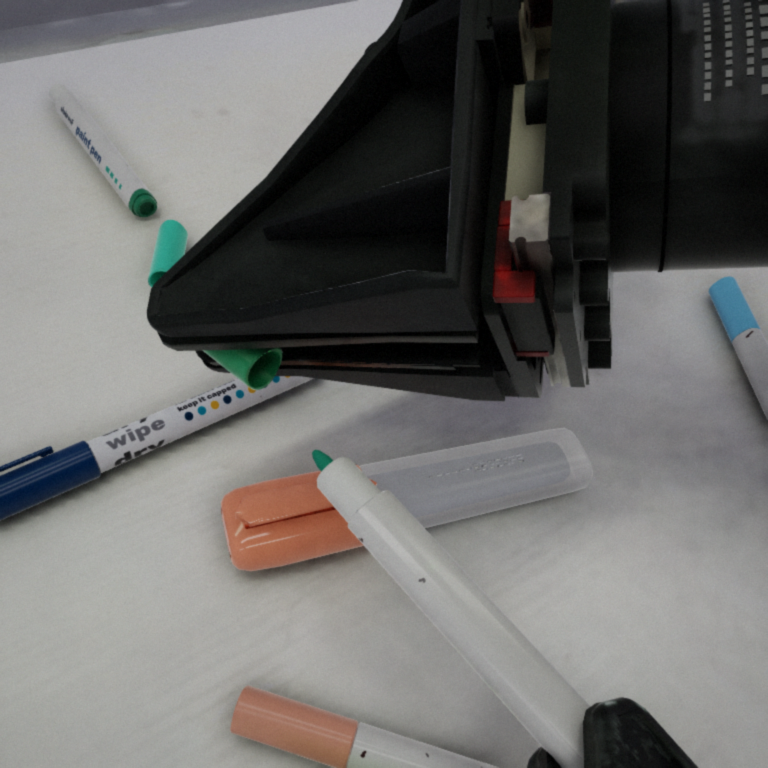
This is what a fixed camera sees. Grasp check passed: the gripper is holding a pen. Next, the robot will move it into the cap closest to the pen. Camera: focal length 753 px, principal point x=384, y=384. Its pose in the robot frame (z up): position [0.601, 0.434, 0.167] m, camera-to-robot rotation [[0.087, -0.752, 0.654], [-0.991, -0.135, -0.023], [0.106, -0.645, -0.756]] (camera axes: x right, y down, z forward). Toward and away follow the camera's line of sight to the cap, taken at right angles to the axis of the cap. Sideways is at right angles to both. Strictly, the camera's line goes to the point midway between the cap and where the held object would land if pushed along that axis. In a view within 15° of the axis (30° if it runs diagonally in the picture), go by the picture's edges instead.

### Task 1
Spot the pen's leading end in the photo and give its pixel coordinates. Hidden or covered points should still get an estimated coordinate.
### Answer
x=313, y=450
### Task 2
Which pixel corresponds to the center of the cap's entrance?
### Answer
x=264, y=369
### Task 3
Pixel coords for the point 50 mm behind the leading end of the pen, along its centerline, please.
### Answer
x=472, y=625
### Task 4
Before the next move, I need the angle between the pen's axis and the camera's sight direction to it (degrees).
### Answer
70°
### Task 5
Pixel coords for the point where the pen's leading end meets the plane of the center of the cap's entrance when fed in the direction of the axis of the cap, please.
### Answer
x=244, y=395
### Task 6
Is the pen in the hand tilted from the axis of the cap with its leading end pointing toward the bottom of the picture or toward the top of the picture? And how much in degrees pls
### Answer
up, 9°
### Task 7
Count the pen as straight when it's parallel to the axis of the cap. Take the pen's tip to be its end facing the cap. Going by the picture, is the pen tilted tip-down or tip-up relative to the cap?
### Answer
tip-up
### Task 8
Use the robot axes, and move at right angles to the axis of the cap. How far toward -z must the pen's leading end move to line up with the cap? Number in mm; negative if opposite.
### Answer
-4.2
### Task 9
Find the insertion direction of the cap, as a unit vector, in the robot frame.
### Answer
[0.60, 0.80, -0.05]
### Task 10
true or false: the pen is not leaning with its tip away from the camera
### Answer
true
